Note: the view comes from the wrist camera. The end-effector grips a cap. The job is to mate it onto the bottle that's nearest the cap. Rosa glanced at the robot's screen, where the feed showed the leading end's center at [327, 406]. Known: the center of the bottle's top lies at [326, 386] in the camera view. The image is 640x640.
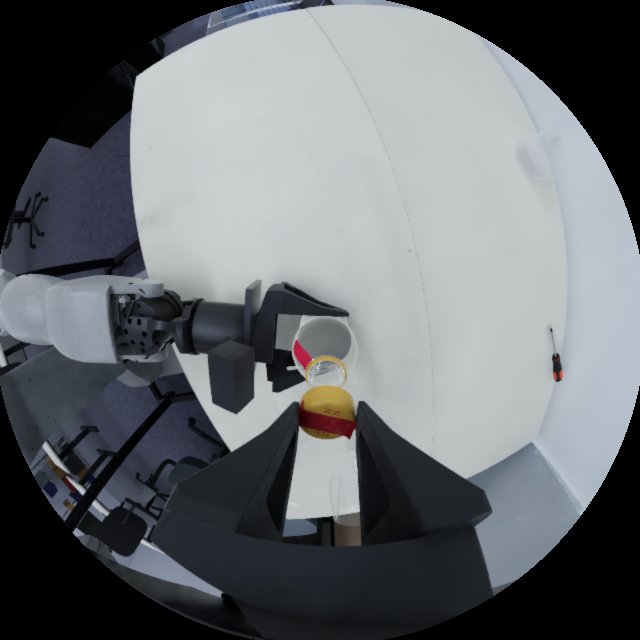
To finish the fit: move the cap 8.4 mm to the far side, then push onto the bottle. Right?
Not yet. Tilt the cap's tail end 5° to the near side, pivoting on its leading end. Then make that move, and guide it straight on.
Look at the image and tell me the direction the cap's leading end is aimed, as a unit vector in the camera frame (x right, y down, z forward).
[0.04, -0.37, 0.93]
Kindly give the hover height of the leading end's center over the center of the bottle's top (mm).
33.3 mm
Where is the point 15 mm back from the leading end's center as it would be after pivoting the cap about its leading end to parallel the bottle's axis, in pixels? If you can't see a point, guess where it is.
[327, 424]
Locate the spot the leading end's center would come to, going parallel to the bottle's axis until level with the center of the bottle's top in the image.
[326, 375]
